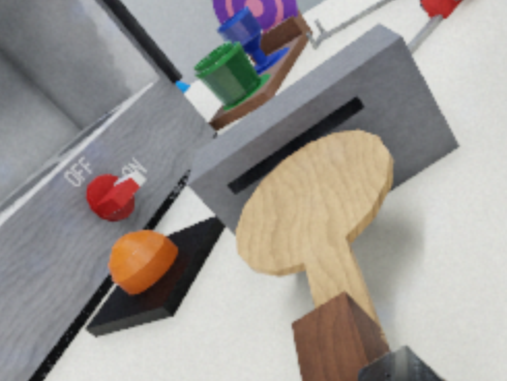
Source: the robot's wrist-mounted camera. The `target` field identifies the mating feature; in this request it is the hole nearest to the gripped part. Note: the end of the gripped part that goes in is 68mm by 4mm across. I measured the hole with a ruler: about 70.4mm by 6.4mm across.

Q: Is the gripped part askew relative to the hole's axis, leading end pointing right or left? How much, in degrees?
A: Left, 2°
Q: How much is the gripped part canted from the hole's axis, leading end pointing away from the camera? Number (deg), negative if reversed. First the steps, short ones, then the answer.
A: If it were straight, the gripped part would be seen about 22° from end-on
It's seen about 29° from end-on
Its rear end leans 29 - 22 = 7° away from the camera, so its leading end points towards the camera
Final answer: -7
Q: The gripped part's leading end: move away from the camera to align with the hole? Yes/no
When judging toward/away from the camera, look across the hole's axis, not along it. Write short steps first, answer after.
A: Leading end at (297, 155), hole at (294, 146)
Gap along the axis ≈ 4.7 mm
Pushed straight in, it lands at (296, 151)
Its miss has a component of 5.2 px away from the camera
Scale that way ≈ 2.14 px/mm
Offset = 5.2 / 2.14 = 2.4 mm
Final answer: No
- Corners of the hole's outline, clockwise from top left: (226, 185), (357, 95), (365, 107), (235, 195)
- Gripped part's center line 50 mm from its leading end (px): (317, 222)
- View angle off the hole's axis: 20°
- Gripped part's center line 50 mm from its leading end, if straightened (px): (309, 208)
